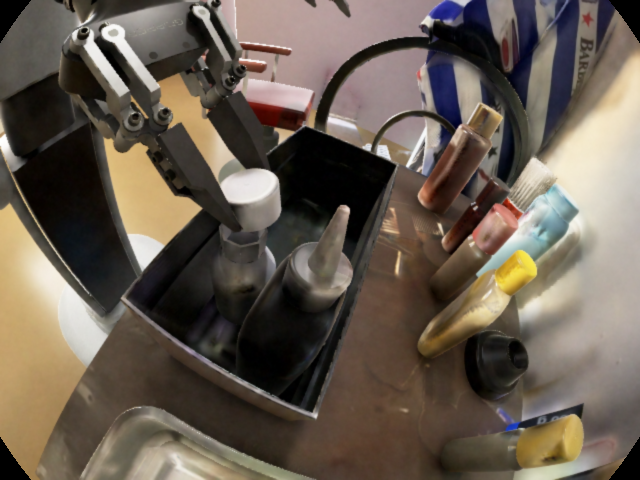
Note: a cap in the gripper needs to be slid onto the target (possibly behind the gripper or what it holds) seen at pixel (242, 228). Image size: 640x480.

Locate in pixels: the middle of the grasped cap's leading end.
(252, 211)

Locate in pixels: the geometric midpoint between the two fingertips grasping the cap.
(258, 209)

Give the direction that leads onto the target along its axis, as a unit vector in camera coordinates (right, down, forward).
[-0.23, 0.64, 0.73]

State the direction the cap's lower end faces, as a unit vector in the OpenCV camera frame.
[0.00, 0.66, 0.75]

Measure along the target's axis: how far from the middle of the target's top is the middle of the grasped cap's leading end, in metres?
0.0063 m

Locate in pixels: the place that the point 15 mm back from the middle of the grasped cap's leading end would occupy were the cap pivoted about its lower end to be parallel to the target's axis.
(254, 191)

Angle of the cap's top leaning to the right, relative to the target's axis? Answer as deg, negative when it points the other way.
-13

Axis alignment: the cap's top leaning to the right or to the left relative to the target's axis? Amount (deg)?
Left, 13°

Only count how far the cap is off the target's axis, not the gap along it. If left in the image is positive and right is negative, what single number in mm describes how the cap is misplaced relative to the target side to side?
-5.0 mm

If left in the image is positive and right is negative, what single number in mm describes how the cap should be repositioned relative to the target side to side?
+5.0 mm

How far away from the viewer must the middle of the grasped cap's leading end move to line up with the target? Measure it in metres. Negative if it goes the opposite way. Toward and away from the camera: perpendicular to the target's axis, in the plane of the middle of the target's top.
-0.0069

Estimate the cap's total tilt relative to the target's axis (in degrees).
13°
